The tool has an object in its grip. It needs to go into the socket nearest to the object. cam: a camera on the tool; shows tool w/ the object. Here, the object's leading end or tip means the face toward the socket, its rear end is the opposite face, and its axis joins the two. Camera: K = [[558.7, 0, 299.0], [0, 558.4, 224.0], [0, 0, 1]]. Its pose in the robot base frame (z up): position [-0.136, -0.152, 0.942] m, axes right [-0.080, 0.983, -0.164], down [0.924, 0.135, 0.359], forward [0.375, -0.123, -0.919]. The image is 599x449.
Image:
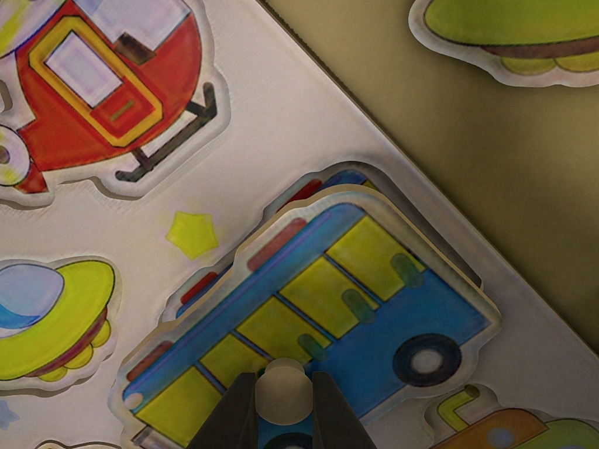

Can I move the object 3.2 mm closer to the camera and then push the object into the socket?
Not yet. That move goes the wrong way. Tilt the object's rear end 11° left and 2° closer to the camera, pivoting on its leading end. Move the object 3.2 mm farther from the camera. Then guide it straight in.
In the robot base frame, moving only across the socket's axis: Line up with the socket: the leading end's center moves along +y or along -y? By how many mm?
1.1 mm -y
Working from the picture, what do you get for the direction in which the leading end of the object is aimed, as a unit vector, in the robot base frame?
[-0.07, -0.17, -0.98]
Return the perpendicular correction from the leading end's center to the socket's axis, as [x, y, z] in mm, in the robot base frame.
[3.1, -1.1, 0.0]
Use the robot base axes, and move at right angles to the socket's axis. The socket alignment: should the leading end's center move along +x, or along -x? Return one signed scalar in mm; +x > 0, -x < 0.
3.1
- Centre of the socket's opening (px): (299, 320)
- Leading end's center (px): (287, 367)
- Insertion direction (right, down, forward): [0.16, -0.36, 0.92]
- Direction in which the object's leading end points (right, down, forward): [0.00, -0.44, 0.90]
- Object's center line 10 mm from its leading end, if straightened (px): (277, 398)
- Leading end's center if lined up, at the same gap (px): (281, 378)
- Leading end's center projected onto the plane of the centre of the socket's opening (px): (305, 310)
